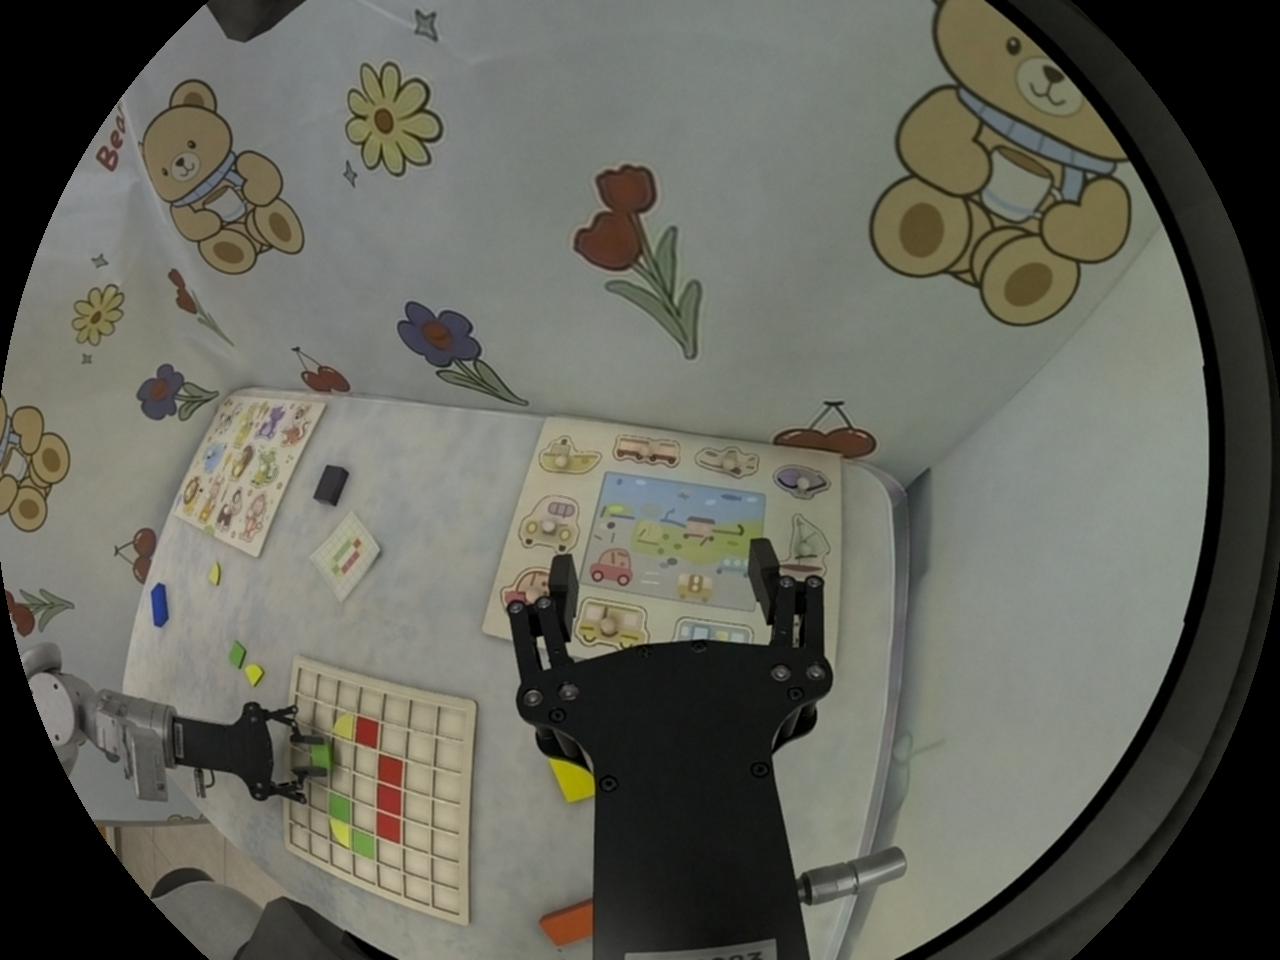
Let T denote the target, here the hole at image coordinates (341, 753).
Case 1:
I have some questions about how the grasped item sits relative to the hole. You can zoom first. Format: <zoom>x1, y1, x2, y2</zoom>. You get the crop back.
<zoom>290, 720, 390, 820</zoom>
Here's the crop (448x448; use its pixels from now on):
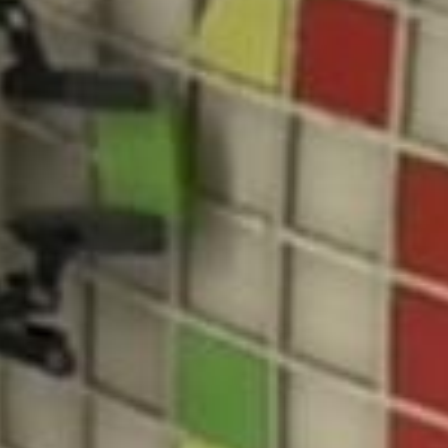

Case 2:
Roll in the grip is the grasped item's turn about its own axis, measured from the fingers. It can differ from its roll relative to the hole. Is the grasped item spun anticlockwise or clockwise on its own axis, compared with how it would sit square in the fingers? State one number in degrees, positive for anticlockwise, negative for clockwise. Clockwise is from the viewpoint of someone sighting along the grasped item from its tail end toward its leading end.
0

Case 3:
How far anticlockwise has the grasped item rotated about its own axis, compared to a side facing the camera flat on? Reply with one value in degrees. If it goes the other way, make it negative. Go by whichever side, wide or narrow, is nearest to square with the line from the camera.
-10

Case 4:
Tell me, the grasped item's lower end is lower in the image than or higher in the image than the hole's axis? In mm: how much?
lower, 0.4 mm

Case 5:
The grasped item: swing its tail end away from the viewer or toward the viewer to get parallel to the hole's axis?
toward

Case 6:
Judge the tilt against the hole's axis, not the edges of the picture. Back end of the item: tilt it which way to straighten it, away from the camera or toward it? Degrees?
Toward the camera, 5°

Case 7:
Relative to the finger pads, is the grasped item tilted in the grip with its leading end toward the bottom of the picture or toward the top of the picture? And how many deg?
Can't tell exactly from this view: probably between 8 degrees up and 55 degrees down. A closer look or another angle would help.

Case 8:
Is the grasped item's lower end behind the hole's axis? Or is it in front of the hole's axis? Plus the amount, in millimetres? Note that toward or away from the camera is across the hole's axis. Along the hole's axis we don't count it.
behind, 14.3 mm

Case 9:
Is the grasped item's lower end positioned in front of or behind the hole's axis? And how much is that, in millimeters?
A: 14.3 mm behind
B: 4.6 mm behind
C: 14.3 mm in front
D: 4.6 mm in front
A

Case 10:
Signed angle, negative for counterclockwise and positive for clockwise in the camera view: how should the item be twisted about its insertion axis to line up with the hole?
11°

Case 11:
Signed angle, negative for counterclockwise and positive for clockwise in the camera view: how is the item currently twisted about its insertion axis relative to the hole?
-11°
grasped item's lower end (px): [146, 156]
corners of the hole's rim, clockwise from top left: [188, 74], [279, 108], [272, 224], [181, 188]
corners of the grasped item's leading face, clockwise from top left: [104, 91], [180, 104], [192, 222], [114, 205]
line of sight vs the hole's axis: 41 degrees
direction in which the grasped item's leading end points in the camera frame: [0.15, 0.42, 0.90]
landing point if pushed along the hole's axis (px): [183, 154]
